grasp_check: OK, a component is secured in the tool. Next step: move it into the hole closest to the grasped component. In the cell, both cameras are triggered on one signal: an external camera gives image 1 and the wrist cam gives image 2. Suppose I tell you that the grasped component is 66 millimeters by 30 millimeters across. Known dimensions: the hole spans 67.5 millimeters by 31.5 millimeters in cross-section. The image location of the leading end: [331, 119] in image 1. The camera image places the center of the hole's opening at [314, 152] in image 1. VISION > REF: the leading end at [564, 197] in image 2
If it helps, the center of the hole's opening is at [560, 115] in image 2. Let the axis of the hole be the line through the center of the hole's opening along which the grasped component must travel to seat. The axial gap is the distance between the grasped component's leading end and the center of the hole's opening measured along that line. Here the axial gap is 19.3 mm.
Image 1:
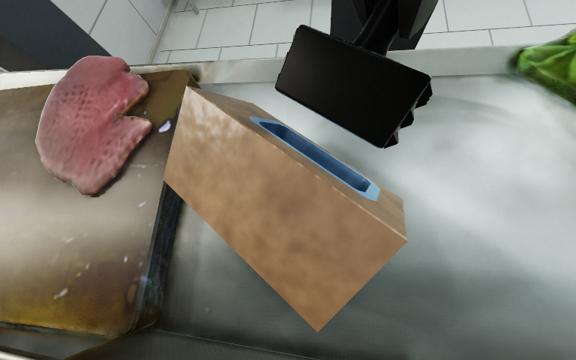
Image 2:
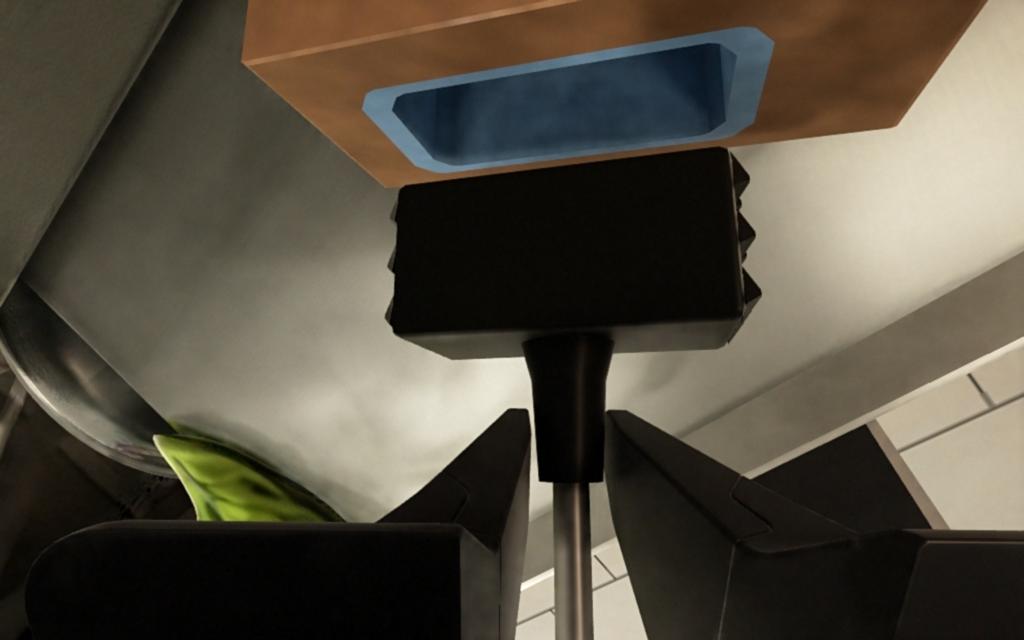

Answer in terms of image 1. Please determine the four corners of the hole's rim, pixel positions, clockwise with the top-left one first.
[254, 120], [282, 124], [371, 182], [364, 194]
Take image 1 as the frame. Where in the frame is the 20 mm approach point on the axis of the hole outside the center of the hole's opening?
[334, 119]
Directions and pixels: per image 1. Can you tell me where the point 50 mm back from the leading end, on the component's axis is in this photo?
[393, 6]
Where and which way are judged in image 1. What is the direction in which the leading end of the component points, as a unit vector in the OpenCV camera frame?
[-0.43, 0.81, 0.40]
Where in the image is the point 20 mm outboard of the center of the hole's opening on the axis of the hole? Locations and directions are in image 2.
[561, 204]
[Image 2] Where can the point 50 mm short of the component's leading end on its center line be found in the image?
[570, 452]
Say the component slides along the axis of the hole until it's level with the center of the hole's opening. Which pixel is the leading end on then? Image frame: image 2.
[563, 111]
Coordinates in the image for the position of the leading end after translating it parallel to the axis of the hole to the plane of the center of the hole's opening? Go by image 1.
[312, 151]
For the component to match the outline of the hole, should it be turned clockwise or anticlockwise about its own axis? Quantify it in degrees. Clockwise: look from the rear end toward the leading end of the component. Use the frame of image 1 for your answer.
anticlockwise, 1 degree
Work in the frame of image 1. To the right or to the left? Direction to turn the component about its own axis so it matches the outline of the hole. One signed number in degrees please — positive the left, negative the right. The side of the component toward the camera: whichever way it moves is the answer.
-1
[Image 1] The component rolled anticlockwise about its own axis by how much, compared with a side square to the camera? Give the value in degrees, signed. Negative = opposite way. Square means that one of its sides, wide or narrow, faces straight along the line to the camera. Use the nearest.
-18
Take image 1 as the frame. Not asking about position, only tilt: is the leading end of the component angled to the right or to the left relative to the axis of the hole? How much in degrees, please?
right, 1 degree
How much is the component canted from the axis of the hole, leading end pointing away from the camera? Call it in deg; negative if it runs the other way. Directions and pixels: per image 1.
1
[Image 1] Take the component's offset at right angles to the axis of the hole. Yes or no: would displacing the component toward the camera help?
No
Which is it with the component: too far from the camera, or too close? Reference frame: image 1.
Too close to the camera, 1.3 mm.
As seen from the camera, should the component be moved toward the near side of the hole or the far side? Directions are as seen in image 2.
far
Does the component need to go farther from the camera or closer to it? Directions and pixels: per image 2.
Farther from the camera, by 1.8 mm.
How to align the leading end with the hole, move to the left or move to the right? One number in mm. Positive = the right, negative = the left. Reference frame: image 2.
-0.6
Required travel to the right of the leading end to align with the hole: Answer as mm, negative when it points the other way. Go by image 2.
-0.6
